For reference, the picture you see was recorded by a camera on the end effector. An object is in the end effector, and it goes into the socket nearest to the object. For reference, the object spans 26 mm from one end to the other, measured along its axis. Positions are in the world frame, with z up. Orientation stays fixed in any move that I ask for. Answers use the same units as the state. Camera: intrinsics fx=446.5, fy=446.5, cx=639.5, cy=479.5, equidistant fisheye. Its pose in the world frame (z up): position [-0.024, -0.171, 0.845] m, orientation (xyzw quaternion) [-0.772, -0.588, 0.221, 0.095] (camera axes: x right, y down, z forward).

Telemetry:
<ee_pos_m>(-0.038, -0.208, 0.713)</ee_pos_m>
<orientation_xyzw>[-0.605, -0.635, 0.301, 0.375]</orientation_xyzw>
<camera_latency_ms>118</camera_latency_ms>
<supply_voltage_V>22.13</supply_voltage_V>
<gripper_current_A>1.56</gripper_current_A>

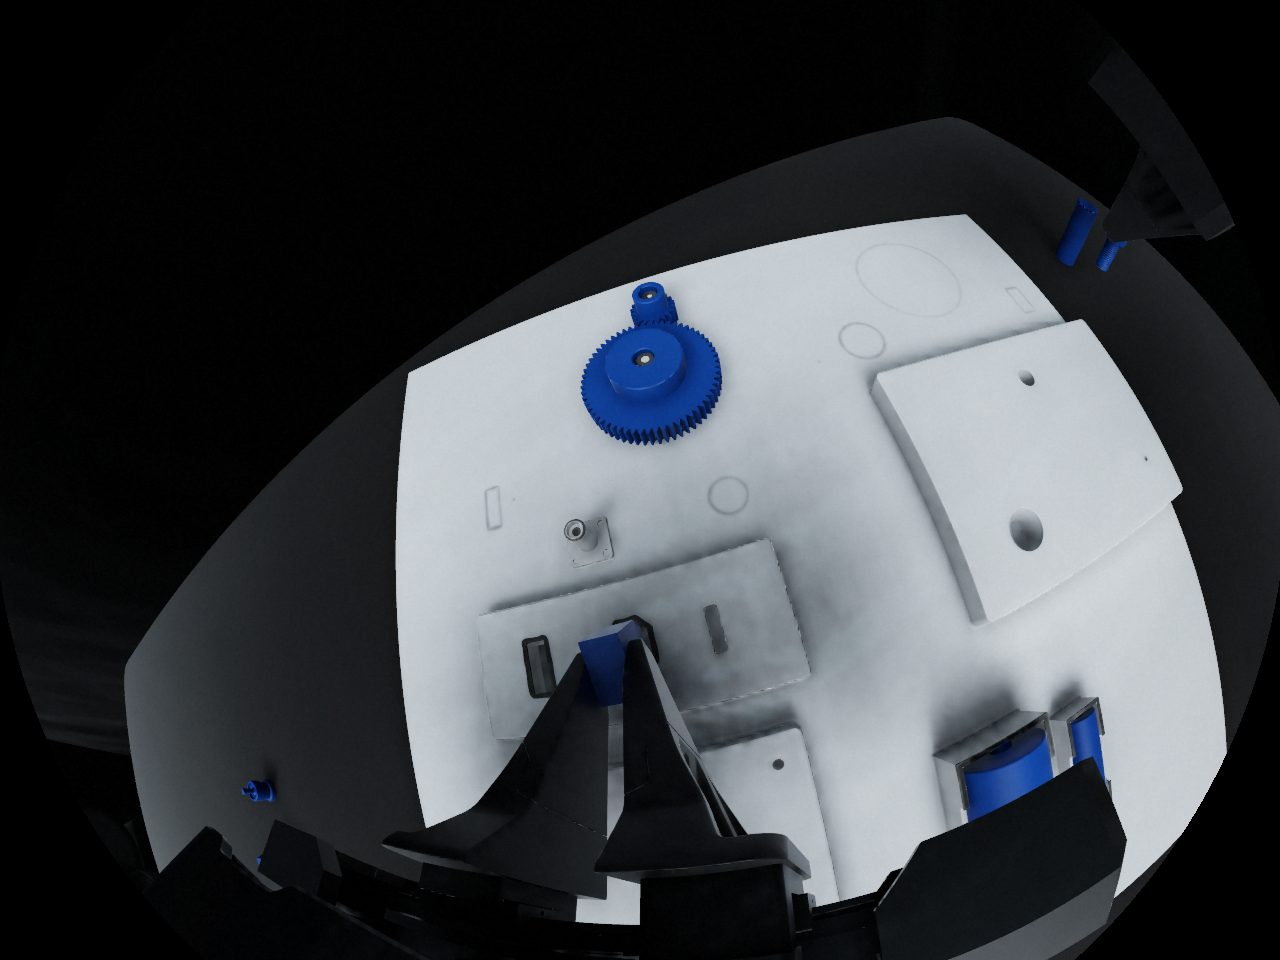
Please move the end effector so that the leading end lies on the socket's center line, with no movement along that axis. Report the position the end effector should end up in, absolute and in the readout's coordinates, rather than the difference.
(-0.038, -0.208, 0.713)
